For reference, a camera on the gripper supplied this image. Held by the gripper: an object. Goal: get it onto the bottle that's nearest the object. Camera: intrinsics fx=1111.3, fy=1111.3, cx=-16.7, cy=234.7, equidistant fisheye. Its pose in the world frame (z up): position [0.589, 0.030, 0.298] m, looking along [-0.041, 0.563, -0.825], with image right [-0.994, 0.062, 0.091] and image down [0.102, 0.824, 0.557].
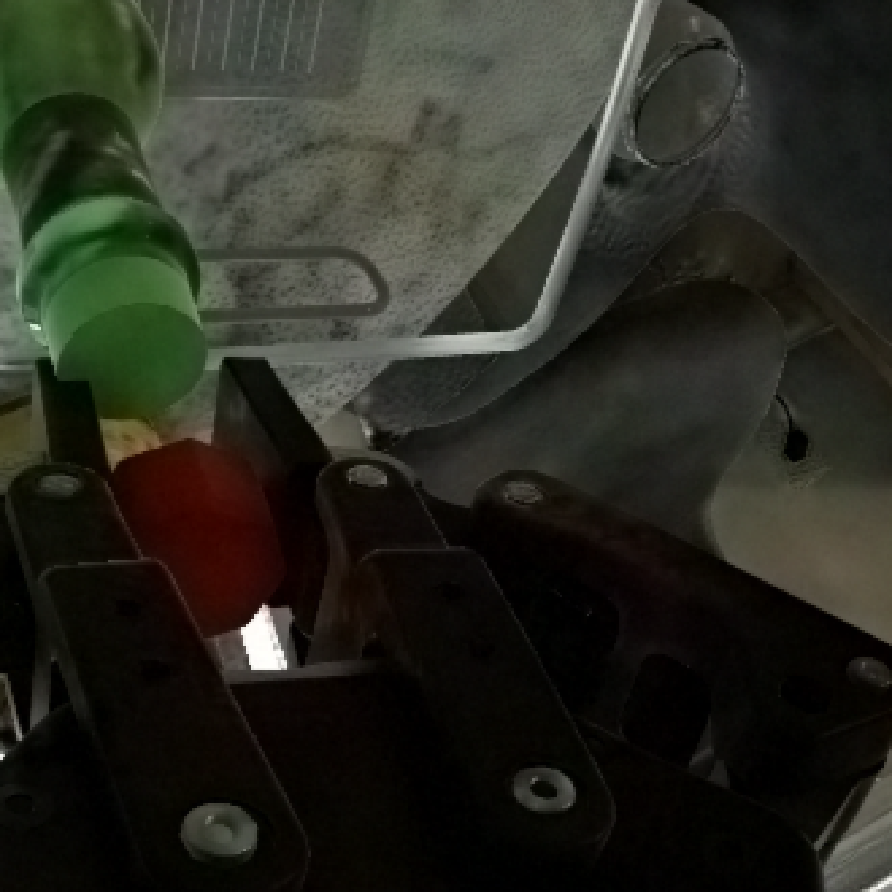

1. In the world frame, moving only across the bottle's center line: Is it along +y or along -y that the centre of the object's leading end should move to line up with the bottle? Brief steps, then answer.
Move right ≈ -0.1 mm, along [-0.97, -0.24, 0.00]
Move farther from the camera ≈ -9.2 mm, along [-0.24, 0.97, 0.00]
y: -0.1 × -0.24 + -9.2 × 0.97 = -8.9 mm
Answer: -y
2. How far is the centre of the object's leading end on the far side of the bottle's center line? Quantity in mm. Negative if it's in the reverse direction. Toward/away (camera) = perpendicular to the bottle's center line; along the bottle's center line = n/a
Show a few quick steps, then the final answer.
Leading end at (178, 515), bottle at (133, 364)
Gap along the axis ≈ 21.0 mm
Pushed straight on, it lands at (147, 408)
Its miss has a component of 46.2 px farther from the camera
Scale that way ≈ 5.01 px/mm
Offset = 46.2 / 5.01 = 9.2 mm
Answer: 9.2
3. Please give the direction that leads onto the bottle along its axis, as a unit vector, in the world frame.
[0.00, 0.00, -1.00]
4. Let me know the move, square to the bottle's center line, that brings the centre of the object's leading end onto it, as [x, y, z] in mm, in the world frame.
[2.3, -8.9, 0.0]
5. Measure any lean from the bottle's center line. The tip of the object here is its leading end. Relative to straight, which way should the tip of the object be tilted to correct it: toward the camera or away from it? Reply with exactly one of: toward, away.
toward
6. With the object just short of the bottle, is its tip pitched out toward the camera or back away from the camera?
Back away from the camera
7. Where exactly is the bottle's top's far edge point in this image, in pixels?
(148, 417)
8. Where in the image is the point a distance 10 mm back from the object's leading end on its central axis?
(191, 563)
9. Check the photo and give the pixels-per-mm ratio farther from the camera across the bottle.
5.2
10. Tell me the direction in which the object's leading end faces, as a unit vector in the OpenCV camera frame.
[-0.02, -0.39, 0.92]
